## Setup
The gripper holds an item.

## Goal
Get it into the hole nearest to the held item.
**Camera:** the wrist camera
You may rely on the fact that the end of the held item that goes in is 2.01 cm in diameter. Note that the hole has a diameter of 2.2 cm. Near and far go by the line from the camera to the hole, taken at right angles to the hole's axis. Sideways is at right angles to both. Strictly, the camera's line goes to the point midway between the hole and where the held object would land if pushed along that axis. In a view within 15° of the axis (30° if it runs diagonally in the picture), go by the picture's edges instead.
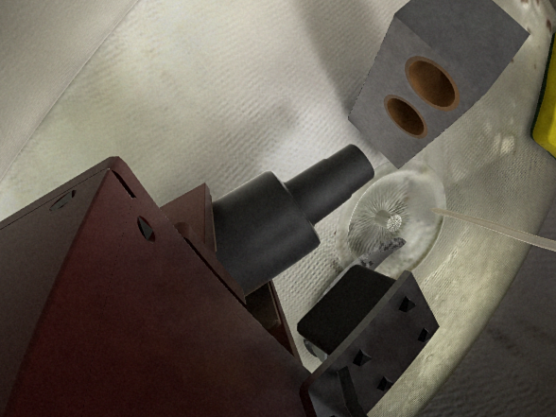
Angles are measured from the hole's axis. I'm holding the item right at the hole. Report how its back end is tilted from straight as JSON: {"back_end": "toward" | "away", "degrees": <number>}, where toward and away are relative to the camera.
{"back_end": "away", "degrees": 4}
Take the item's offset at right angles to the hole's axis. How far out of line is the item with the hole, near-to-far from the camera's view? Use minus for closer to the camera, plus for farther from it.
-8 mm
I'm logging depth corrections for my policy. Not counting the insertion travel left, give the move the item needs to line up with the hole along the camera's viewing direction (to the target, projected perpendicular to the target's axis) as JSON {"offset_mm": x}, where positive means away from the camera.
{"offset_mm": 8}
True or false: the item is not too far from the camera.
True
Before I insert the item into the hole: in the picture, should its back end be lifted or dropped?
Dropped
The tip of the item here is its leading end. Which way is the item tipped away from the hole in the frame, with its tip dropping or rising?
dropping
